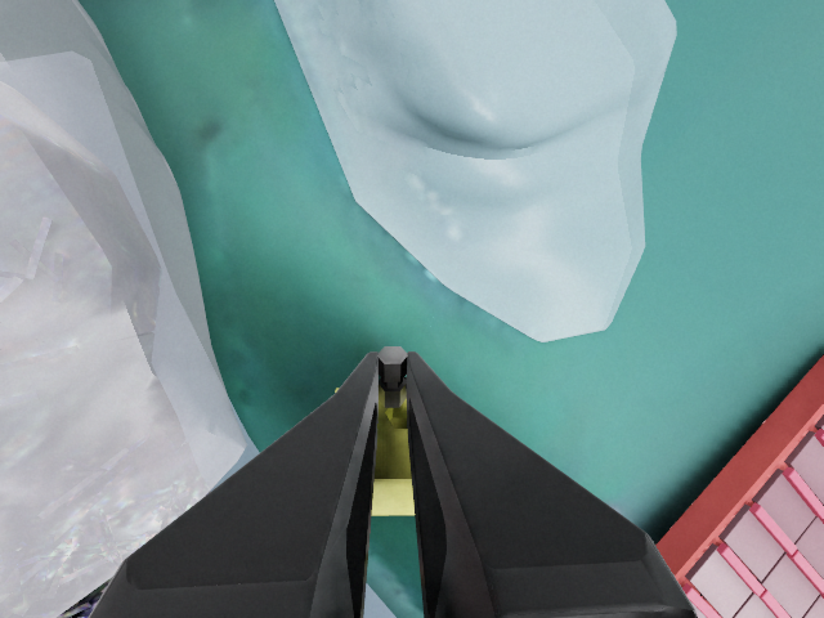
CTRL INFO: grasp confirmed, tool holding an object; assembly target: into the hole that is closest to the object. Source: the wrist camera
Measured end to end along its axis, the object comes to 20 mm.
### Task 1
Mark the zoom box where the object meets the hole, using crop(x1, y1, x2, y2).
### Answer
crop(340, 340, 470, 470)
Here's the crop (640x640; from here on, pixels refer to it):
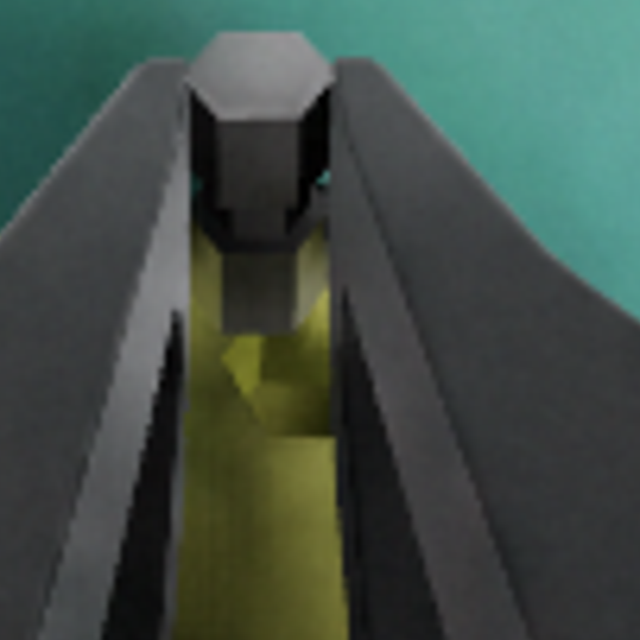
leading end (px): (257, 292)
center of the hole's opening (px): (316, 361)
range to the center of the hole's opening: 11.8 cm
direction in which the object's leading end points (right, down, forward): [-0.04, 0.86, 0.51]
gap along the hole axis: 3.4 mm
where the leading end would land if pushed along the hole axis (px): (254, 320)
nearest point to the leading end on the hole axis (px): (320, 332)
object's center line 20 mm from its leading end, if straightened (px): (280, 97)
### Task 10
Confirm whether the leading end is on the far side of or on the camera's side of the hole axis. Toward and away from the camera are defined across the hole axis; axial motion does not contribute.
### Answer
far side
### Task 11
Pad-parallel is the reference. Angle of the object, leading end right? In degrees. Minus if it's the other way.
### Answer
0
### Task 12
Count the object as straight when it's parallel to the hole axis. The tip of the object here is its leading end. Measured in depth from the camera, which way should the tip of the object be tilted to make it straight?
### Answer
Away from the camera
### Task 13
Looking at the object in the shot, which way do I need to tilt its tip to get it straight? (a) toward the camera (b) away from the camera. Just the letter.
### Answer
b
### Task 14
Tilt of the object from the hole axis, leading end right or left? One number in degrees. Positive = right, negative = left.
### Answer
5
